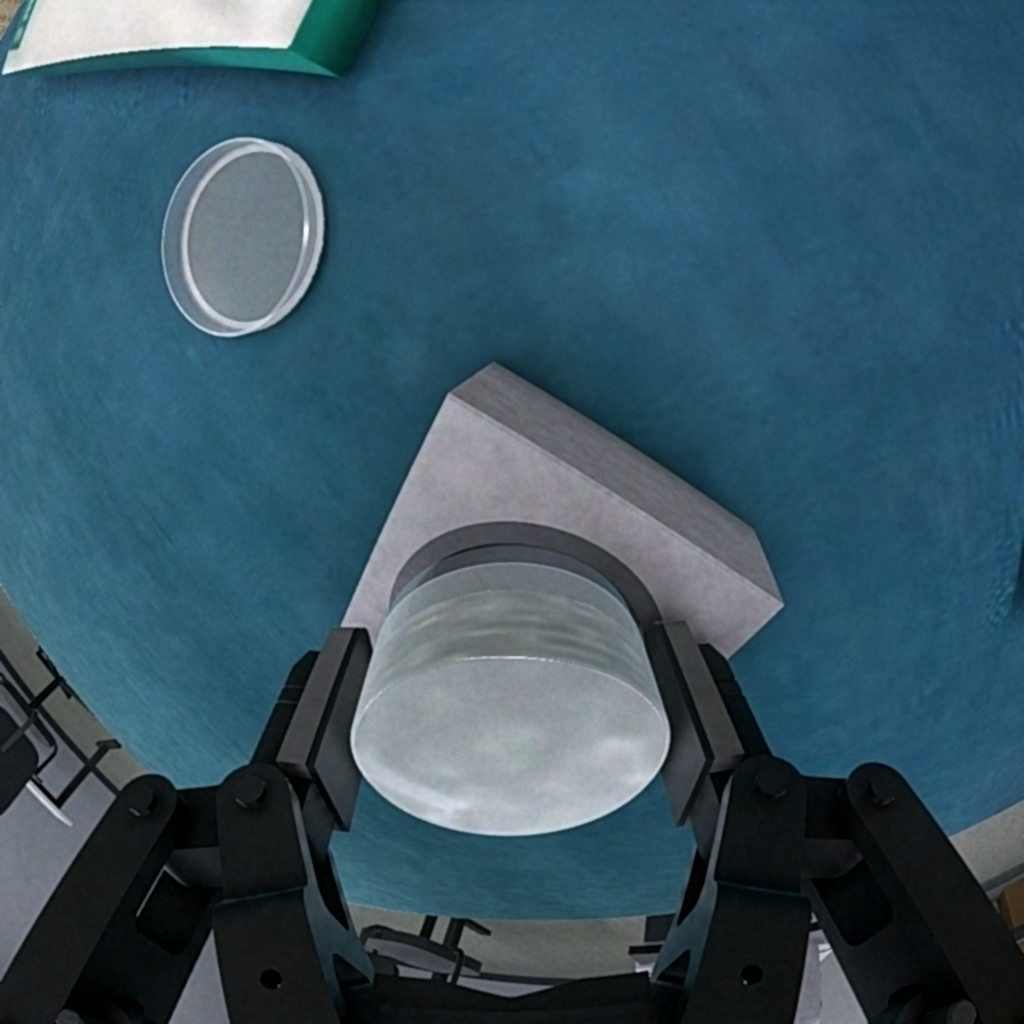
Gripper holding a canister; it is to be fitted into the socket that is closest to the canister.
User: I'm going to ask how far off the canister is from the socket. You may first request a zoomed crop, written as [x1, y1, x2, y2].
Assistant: [280, 330, 760, 810]
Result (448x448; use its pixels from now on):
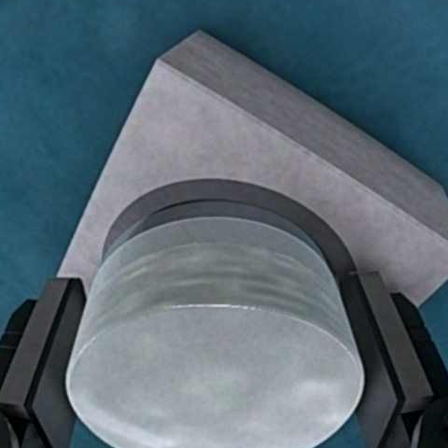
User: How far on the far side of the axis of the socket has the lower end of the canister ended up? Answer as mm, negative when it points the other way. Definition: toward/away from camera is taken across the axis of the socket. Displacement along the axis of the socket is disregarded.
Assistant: -4.3
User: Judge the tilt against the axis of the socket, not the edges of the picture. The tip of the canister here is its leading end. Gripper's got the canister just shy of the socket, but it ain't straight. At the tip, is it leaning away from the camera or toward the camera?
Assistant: Away
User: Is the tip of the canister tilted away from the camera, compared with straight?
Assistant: Yes
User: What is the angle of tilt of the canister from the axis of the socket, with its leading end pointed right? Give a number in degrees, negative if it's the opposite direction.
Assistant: -12.7
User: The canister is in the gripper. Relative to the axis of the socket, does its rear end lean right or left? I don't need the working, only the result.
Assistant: Right
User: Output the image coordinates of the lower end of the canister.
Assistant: (213, 302)
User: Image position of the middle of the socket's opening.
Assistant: (225, 296)
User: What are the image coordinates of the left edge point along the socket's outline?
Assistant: (119, 262)
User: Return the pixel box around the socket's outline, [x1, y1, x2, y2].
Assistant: [119, 198, 339, 368]
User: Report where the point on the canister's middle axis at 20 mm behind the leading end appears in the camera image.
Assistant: (214, 367)
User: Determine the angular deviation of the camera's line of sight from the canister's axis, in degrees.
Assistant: 43.1
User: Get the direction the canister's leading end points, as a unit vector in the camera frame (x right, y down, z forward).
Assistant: [-0.01, -0.45, 0.89]
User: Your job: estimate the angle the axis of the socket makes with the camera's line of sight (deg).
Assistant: 43.5
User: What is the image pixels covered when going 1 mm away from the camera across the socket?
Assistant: 2.8
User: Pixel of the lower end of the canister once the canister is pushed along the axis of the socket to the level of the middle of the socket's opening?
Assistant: (220, 282)
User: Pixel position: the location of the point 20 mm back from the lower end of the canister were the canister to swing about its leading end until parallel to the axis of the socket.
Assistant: (192, 365)
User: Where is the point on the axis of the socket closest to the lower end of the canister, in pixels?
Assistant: (219, 317)
